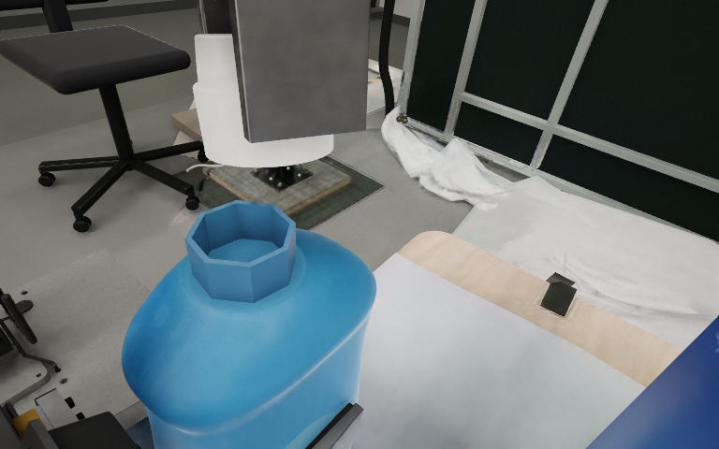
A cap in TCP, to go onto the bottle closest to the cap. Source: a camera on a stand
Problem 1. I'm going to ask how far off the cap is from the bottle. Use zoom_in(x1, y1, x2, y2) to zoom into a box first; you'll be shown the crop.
zoom_in(120, 50, 410, 340)
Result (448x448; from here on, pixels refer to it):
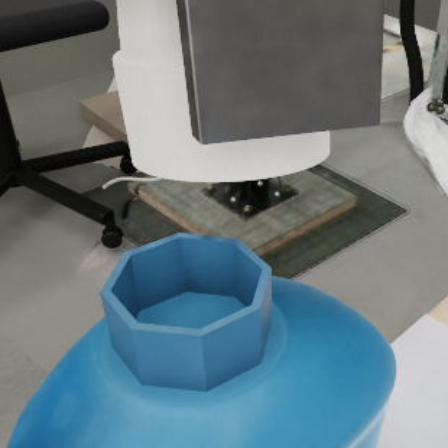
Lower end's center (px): [233, 152]
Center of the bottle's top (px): [189, 279]
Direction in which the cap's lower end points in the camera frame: [0.00, 0.90, 0.43]
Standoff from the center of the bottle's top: 16 mm
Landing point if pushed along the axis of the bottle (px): [236, 231]
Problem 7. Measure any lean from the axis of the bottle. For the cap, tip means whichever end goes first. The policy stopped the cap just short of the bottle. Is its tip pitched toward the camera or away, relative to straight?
Its tip is pitched toward the camera.
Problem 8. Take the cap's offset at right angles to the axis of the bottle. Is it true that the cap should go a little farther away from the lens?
No
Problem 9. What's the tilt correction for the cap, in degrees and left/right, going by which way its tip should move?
2° left
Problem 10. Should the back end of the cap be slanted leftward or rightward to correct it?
It should be slanted rightward.
